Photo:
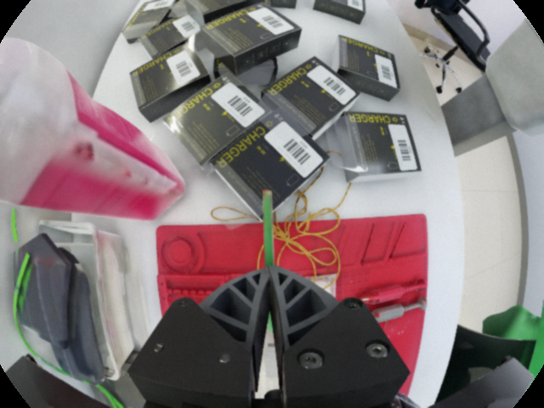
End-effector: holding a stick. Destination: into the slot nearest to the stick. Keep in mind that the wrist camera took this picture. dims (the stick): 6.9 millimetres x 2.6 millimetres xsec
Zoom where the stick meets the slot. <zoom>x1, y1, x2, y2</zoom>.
<zoom>230, 280, 330, 380</zoom>
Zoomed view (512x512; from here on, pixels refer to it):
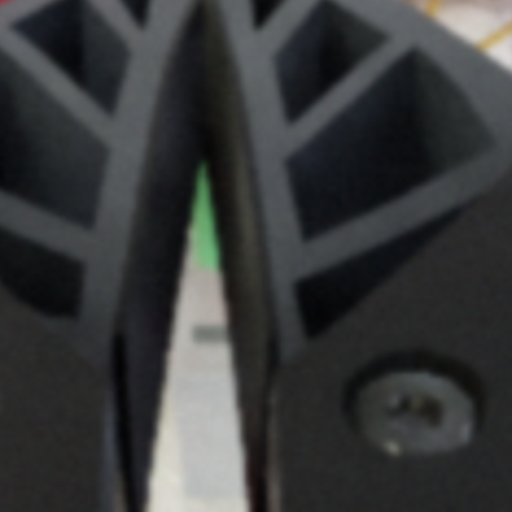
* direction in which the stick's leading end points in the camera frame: [0.02, 0.86, 0.50]
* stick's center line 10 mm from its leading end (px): [213, 239]
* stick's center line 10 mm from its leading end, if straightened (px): [213, 234]
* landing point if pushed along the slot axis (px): [215, 288]

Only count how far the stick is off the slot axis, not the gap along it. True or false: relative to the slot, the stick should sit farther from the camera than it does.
False

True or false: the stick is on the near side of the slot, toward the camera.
False
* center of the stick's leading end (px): [214, 267]

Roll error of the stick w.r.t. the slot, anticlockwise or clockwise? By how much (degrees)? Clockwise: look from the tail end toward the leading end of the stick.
Unclear from this view: somewhere between 28 degrees clockwise and 1 degree anticlockwise. A closer look or another angle would help.
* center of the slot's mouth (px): [217, 334]
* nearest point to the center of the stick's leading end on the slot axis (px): [216, 314]

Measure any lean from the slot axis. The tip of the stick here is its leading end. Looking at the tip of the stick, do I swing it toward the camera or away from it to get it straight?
Toward

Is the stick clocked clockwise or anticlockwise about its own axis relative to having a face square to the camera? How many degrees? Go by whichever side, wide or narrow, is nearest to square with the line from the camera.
Can't tell exactly from this view: somewhere between 38 degrees clockwise and 10 degrees clockwise. A closer look or another angle would help.
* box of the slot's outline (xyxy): [192, 325, 242, 343]
